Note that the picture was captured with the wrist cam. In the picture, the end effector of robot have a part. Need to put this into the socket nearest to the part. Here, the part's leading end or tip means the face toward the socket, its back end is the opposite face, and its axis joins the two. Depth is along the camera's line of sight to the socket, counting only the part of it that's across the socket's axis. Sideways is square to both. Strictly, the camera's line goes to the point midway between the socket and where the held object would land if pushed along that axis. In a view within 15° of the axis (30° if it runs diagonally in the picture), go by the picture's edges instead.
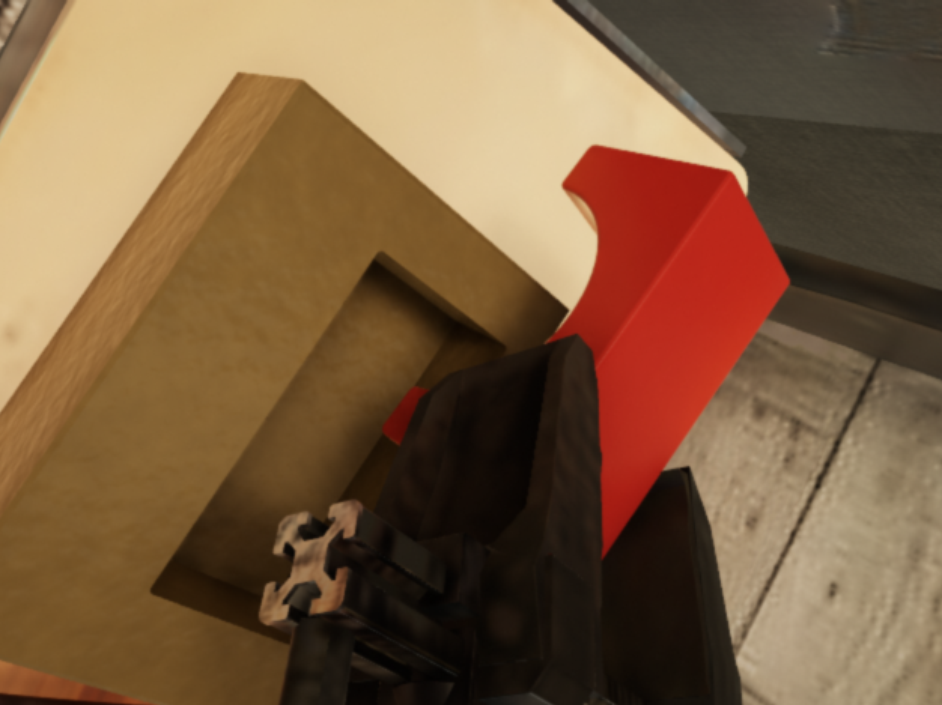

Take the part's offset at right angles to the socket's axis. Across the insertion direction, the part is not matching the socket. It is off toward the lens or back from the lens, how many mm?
Back from the lens, 15.0 mm.
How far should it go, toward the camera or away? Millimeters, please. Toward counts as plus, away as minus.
+15.0 mm
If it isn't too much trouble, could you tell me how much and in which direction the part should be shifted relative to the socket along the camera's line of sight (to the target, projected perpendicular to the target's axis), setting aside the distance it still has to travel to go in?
15.0 mm toward the camera
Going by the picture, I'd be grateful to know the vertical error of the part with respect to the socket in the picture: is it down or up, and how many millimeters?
Up, 36.7 mm
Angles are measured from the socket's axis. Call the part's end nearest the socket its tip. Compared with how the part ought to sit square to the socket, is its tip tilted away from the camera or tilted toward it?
Toward it
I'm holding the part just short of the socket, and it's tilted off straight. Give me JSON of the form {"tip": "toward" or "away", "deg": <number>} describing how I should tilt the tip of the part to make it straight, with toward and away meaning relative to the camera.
{"tip": "away", "deg": 7}
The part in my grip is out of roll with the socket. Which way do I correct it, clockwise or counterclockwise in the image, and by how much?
Counterclockwise, by 5°.
